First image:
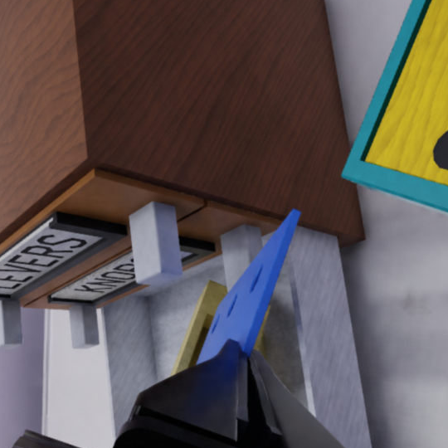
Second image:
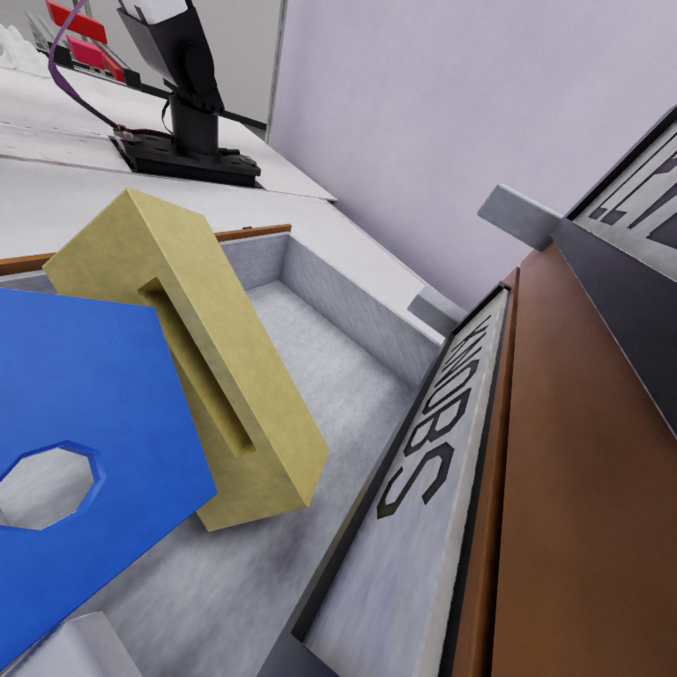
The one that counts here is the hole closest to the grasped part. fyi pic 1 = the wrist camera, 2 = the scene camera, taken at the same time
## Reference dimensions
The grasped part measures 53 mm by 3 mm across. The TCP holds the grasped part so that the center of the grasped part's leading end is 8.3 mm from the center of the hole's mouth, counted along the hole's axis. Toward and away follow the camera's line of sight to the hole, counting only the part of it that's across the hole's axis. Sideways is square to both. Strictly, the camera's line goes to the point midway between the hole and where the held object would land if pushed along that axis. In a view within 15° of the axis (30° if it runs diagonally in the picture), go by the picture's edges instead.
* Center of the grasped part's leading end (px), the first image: [205, 346]
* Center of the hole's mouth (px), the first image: [199, 357]
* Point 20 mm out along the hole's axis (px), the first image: [207, 345]
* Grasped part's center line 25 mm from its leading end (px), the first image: [212, 339]
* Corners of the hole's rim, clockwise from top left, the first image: [207, 313], [220, 318], [190, 404], [176, 398]
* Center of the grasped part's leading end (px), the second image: [181, 397]
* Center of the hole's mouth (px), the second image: [198, 372]
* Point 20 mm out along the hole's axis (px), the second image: [128, 404]
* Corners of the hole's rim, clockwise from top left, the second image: [136, 290], [156, 275], [257, 450], [235, 458]
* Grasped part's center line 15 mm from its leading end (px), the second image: [115, 414]
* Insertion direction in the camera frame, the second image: [0.20, -0.22, 0.95]
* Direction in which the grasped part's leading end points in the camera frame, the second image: [0.27, 0.00, 0.96]
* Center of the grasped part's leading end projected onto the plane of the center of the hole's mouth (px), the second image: [204, 384]
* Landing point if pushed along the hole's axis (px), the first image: [201, 351]

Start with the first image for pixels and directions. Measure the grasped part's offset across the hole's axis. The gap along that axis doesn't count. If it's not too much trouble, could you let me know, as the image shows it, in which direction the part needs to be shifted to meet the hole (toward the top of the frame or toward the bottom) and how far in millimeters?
Toward the bottom of the frame, 3.7 mm

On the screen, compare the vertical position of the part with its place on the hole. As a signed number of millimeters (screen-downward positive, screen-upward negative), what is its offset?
-3.7 mm

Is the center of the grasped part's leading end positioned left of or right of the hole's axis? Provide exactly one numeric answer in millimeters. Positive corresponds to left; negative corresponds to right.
-1.6

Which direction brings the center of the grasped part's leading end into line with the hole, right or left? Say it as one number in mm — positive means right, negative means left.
-1.6

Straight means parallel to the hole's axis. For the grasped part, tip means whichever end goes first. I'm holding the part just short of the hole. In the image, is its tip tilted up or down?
Up

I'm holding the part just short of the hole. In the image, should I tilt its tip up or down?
Down

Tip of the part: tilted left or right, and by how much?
Right by 5.4°

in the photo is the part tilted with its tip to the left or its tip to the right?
right
